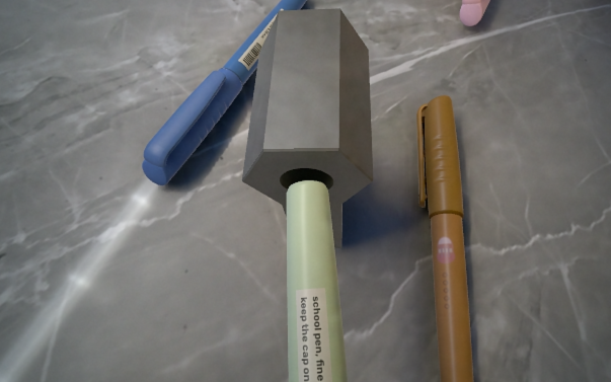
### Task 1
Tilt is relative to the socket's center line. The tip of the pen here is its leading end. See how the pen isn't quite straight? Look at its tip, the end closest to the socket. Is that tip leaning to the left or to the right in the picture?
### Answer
Left
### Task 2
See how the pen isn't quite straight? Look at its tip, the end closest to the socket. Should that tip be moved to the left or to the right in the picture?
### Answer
Right
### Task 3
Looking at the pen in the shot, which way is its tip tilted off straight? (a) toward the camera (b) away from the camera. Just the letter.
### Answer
a
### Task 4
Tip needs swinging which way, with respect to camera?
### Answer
Away from the camera.
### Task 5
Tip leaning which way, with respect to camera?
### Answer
Toward the camera.
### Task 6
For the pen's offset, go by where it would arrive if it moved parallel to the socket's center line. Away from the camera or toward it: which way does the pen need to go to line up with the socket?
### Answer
away
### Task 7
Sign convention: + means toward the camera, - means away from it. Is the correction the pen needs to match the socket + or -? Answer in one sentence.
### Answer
The correction is -.
